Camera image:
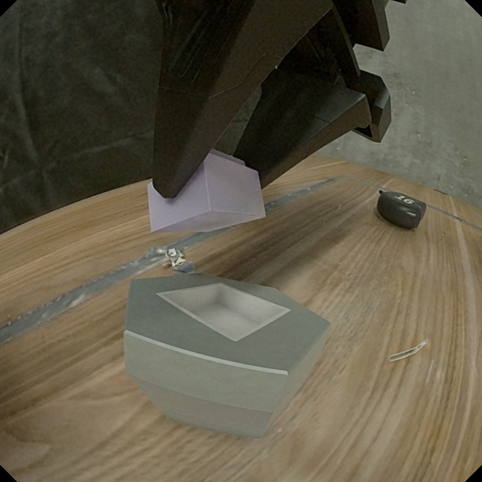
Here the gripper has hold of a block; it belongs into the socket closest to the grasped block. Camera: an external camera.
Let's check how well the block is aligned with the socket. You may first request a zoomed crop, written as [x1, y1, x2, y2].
[50, 120, 340, 410]
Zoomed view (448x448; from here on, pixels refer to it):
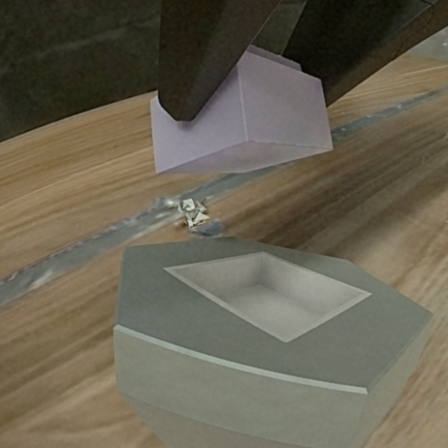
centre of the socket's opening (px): (271,284)
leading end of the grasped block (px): (245,161)
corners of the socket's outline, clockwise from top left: (172,269), (264,253), (363,293), (284,335)
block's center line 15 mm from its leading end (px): (237,102)
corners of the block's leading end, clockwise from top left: (155,174), (247,142), (333,150), (244,172)
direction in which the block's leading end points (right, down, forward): [0.15, 0.99, -0.06]
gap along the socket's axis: 28.0 mm
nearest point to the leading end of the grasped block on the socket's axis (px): (292,170)
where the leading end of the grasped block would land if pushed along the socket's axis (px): (228,270)
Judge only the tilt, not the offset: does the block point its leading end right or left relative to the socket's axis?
right
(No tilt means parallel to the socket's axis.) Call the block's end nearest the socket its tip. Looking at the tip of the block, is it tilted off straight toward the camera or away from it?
Toward
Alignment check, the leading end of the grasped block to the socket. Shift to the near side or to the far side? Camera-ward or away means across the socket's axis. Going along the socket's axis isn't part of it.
near side
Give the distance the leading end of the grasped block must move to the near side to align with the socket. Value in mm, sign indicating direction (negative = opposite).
4.8
